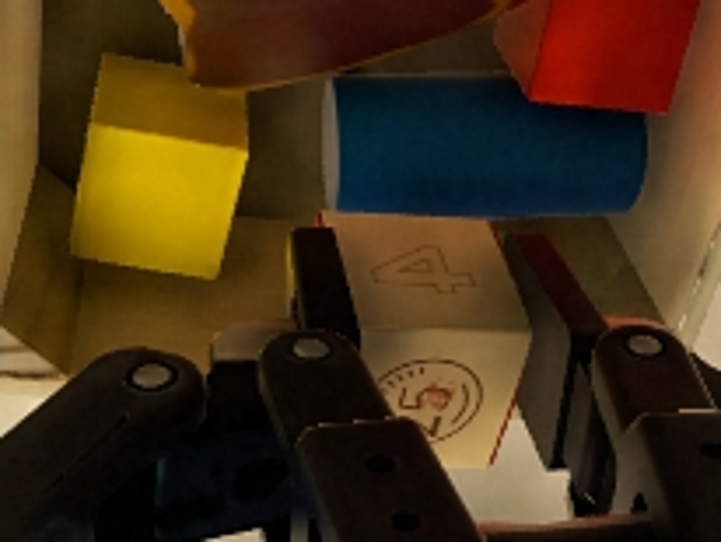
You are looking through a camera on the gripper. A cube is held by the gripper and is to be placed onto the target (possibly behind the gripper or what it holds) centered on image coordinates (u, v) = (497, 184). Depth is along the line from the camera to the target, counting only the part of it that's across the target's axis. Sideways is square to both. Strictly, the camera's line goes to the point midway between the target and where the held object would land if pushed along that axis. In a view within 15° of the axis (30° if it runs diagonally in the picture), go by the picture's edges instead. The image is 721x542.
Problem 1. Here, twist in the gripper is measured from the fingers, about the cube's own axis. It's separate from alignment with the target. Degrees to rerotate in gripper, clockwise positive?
-5°

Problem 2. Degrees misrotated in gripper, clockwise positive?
+5°

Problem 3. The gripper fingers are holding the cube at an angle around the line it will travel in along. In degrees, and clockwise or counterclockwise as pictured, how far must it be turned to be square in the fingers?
5 degrees, counterclockwise

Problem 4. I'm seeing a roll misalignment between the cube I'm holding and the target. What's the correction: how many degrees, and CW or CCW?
6° CCW

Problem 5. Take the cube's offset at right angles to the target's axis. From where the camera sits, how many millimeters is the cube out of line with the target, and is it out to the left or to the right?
24.2 mm, to the left
